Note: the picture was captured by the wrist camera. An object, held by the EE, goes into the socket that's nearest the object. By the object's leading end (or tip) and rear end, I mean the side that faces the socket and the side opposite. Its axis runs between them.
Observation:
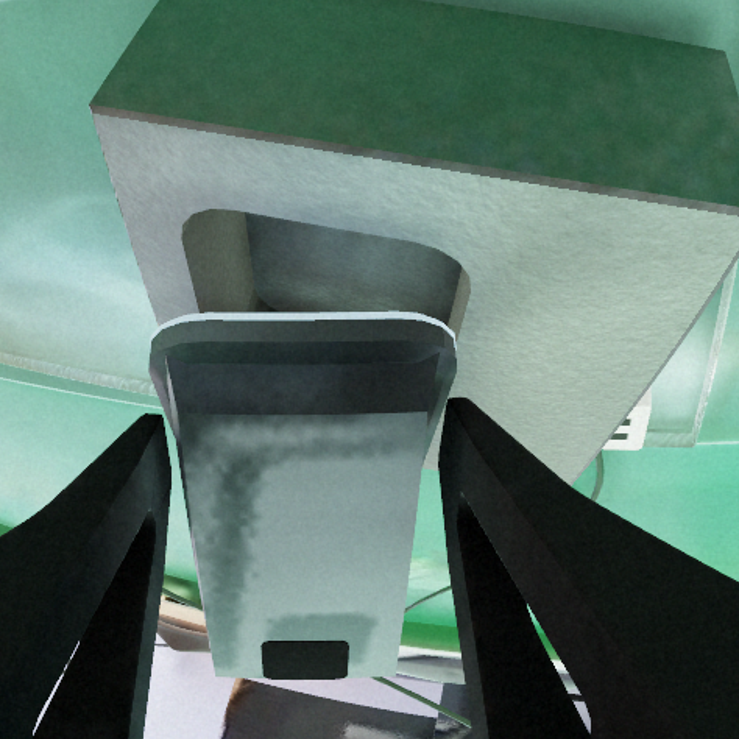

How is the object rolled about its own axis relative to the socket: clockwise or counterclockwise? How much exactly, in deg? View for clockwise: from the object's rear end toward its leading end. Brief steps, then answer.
Across its leading end, its midline runs from (176, 412) to (431, 410)
Matched to the socket, that would run from (177, 413) to (431, 410)
So it's rolled about 1° clockwise
Answer: clockwise, 1°
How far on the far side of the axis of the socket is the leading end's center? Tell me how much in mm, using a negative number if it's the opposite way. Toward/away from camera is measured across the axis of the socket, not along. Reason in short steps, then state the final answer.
Leading end at (303, 414), socket at (322, 350)
Gap along the axis ≈ 11.4 mm
Pushed straight in, it lands at (319, 359)
Its miss has a component of 8.8 px away from the camera
Scale that way ≈ 2.61 px/mm
Offset = 8.8 / 2.61 = 3.4 mm
Answer: 3.4
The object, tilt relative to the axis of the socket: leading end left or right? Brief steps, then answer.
Leading end at (303, 414)
30 mm back along its center line: (304, 582)
If it were straight, that would be at (257, 576)
The difference has a component of 47.1 px right
At about 6.43 px/mm, that's 47.1 / 6.43 = 7.3 mm
Its rear end leans asin(7.3 / 30) = 14° that way, so its leading end points left
Answer: left
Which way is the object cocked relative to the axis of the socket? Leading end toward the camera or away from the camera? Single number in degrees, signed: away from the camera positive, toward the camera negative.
2
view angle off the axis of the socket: 61°
